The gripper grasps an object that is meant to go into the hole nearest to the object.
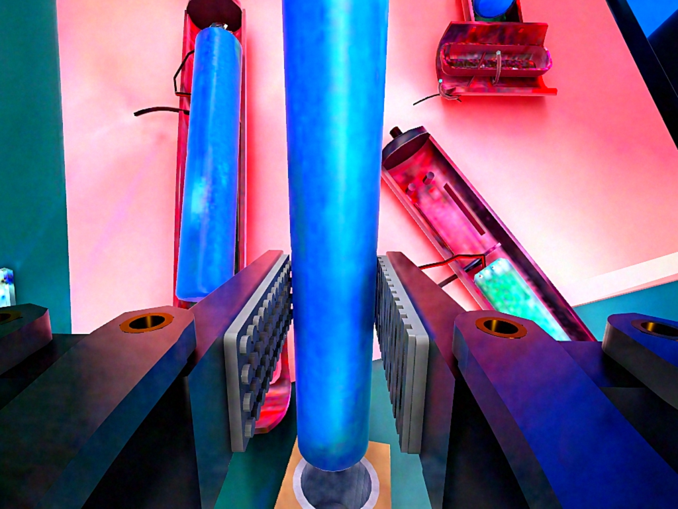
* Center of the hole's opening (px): (336, 480)

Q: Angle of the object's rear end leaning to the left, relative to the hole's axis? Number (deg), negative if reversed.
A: 4

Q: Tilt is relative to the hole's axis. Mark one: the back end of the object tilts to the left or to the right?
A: left

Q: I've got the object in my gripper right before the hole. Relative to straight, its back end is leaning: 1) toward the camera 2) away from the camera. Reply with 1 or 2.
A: 1

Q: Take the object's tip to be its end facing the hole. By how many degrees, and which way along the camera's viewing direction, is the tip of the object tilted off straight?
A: 3° away from the camera
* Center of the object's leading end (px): (333, 443)
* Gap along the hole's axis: 15.6 mm
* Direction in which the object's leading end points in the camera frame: [-0.01, 0.95, 0.31]
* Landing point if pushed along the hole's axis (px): (329, 478)

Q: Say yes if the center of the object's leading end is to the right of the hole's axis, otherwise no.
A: No

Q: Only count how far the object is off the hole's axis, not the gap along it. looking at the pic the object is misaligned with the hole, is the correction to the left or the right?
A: to the right
